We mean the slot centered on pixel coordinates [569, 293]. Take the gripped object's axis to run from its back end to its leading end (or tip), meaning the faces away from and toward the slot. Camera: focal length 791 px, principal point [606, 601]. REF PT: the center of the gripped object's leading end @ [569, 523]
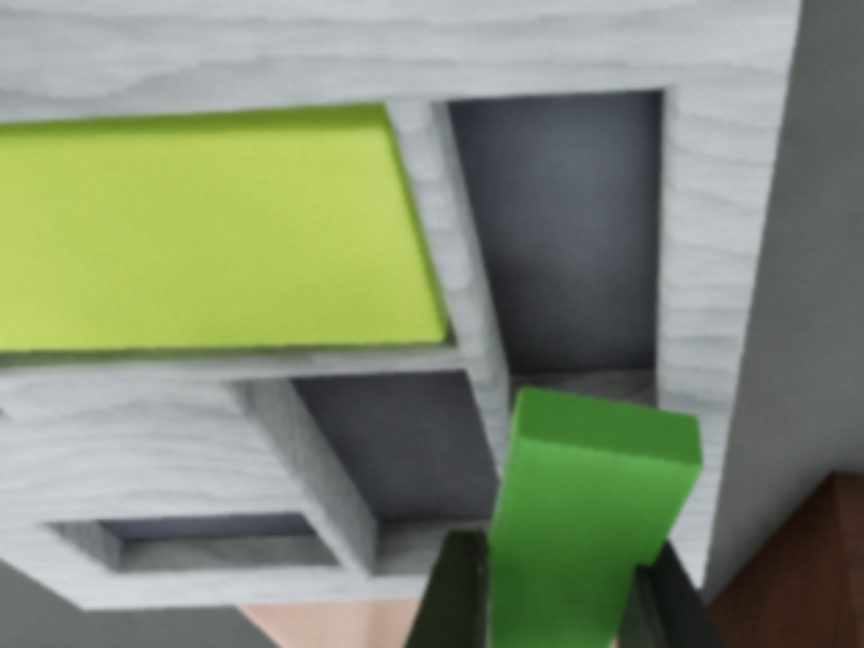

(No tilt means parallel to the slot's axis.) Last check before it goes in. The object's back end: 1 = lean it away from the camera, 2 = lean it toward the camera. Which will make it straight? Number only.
1
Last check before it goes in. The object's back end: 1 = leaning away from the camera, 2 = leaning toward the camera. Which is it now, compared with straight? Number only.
2
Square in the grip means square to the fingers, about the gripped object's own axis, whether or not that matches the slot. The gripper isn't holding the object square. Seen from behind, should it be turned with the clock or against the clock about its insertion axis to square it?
It should be turned against the clock.
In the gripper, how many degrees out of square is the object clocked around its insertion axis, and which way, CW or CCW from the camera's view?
7° CW
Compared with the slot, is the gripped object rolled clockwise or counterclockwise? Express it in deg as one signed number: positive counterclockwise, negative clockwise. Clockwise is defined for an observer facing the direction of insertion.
-16
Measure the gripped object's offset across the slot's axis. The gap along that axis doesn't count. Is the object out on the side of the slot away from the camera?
Yes
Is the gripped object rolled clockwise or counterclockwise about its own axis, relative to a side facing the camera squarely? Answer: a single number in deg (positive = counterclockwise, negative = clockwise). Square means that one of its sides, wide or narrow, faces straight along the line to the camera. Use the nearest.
-12
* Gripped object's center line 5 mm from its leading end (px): [569, 556]
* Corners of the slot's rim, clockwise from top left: [424, 102], [673, 89], [659, 413], [504, 420]
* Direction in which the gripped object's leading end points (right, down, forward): [-0.02, -0.85, 0.53]
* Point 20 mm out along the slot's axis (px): [569, 439]
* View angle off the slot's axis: 45°
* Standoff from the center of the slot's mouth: 20 mm
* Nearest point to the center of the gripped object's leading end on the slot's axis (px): [569, 441]
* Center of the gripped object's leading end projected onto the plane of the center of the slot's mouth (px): [569, 392]
